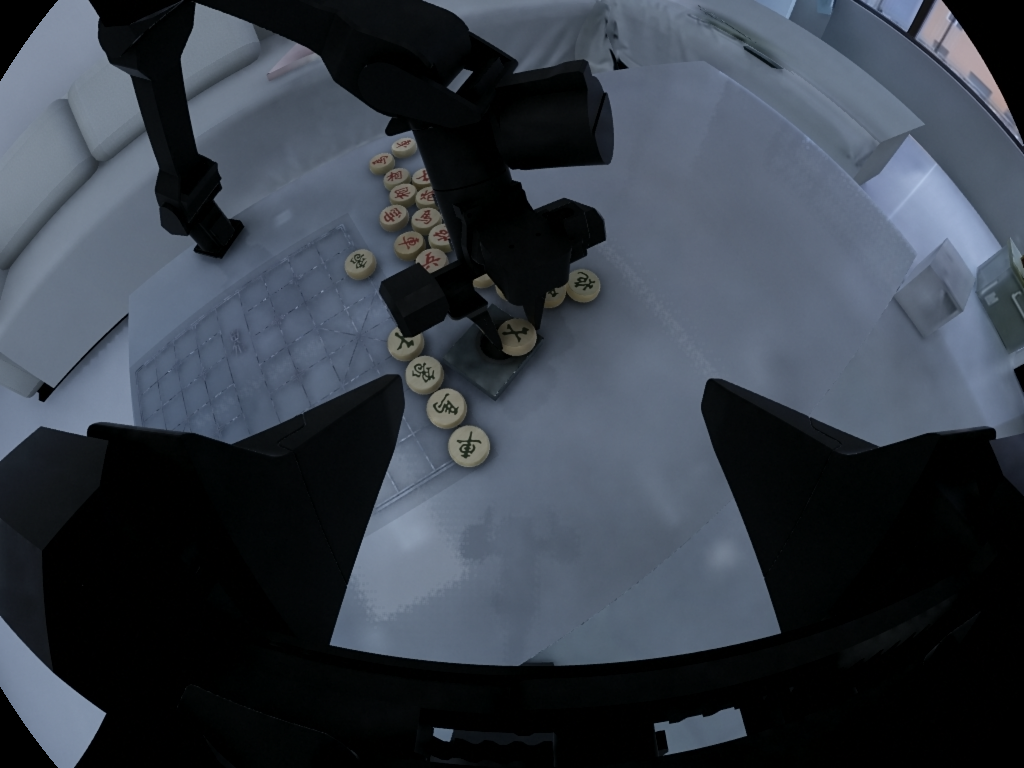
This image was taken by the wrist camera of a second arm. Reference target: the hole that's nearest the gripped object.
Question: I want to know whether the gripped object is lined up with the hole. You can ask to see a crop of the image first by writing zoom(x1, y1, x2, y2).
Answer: zoom(470, 290, 610, 430)
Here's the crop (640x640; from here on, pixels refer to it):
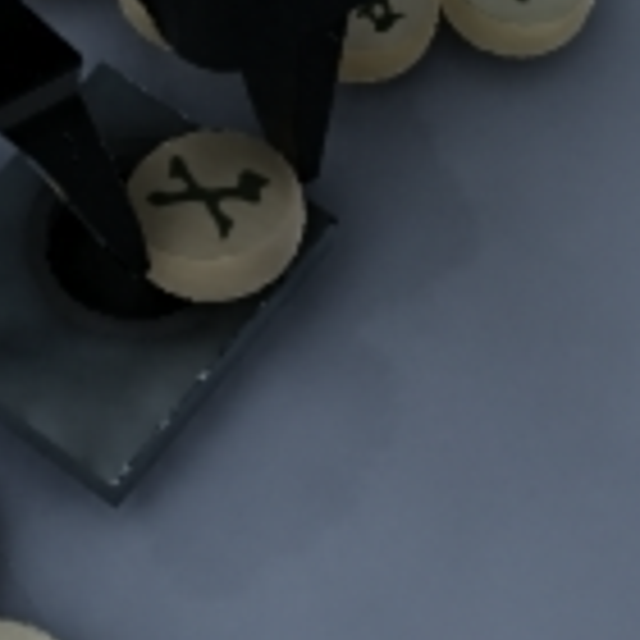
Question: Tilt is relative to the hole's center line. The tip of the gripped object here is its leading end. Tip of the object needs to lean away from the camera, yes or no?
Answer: Yes
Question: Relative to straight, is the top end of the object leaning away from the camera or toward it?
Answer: It leans 11.8 degrees away from the camera.
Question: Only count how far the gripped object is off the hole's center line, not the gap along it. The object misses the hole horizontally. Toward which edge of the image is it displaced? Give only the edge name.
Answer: right
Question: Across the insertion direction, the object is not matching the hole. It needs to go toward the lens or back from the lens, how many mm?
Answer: Back from the lens, 2.5 mm.
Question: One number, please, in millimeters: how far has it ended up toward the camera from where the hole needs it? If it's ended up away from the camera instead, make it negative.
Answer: +2.5 mm
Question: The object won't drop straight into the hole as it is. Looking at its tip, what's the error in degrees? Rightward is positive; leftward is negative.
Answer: +5.8°
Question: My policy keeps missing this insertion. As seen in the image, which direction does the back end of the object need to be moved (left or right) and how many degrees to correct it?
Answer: Right, 5.8 degrees
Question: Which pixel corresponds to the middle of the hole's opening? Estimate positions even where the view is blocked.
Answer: [137, 235]
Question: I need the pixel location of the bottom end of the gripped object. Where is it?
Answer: [216, 234]
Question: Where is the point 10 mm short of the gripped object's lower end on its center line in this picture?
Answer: [211, 203]
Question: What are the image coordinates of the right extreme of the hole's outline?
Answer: [230, 233]
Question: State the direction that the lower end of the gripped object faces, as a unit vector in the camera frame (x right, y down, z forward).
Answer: [0.11, 0.53, 0.84]
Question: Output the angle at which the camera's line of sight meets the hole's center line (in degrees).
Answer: 26.5°
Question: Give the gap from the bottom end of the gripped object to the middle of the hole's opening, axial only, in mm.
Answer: 4.5 mm
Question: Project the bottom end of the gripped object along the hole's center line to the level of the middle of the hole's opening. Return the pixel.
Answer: [216, 244]
